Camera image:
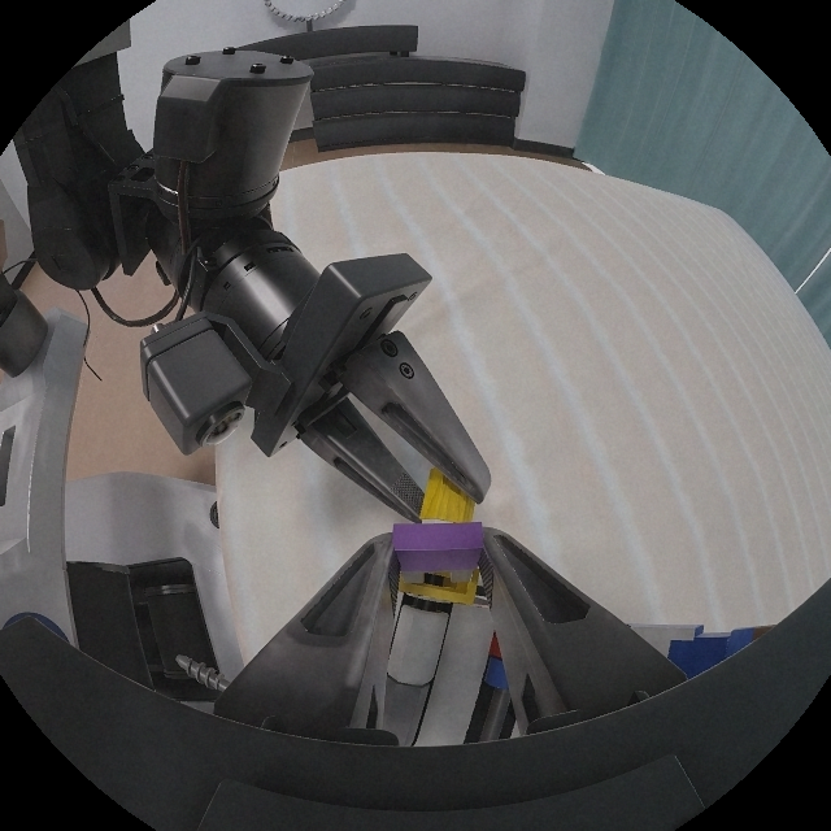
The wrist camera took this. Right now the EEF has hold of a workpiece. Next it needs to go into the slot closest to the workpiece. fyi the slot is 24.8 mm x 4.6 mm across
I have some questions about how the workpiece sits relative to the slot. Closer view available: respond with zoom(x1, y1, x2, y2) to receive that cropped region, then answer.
zoom(370, 520, 520, 670)
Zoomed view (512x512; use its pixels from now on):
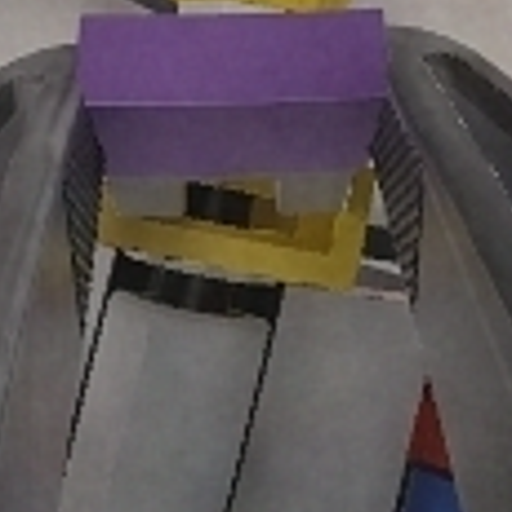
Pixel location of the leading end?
(229, 207)
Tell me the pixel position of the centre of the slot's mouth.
(228, 207)
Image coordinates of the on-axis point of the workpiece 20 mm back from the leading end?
(231, 150)
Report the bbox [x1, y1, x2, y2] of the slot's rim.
[112, 157, 341, 253]
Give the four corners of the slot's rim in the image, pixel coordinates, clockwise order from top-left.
(126, 157), (341, 200), (330, 253), (112, 210)
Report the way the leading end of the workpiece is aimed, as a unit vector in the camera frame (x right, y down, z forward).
[0.05, 0.69, 0.72]
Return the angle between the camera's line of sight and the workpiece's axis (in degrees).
16°
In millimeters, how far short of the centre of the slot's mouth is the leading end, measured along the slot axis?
Can't tell exactly when looking along the axis: roughly 0 to 12 mm. A look from the side would settle it.
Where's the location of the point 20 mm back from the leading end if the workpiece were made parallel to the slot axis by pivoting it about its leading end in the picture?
(253, 213)
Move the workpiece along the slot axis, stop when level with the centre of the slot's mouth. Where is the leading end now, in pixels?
(226, 206)
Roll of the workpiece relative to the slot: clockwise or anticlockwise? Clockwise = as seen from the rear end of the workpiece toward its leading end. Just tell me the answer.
Anticlockwise
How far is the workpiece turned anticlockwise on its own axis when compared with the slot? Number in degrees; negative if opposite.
12
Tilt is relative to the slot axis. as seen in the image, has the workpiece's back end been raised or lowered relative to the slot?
it's been raised.
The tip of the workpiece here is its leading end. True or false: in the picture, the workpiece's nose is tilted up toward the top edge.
False
